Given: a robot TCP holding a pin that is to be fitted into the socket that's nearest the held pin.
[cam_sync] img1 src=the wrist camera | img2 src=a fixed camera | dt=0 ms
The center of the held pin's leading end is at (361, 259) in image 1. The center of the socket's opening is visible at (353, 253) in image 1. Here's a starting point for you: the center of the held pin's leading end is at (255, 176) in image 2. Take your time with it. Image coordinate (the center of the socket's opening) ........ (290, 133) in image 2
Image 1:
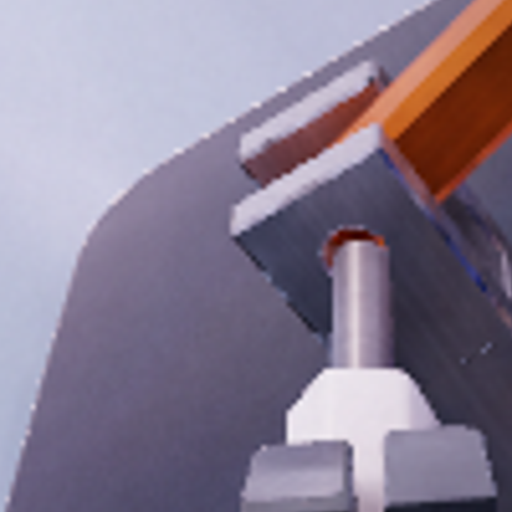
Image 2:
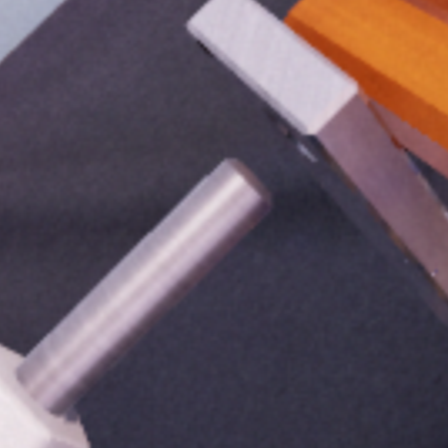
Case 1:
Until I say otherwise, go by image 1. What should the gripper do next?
Shift the pin 1 mm left and 3 mm away from the camera. Then slide it straight in.
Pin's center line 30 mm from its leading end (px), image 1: (362, 432)
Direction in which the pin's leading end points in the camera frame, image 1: [0.05, -0.56, 0.83]
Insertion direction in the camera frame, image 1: [0.05, -0.56, 0.82]
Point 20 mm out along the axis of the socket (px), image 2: (136, 286)
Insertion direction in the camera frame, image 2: [0.69, -0.69, 0.21]
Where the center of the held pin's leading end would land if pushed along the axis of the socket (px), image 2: (295, 136)
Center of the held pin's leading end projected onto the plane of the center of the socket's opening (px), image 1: (360, 234)
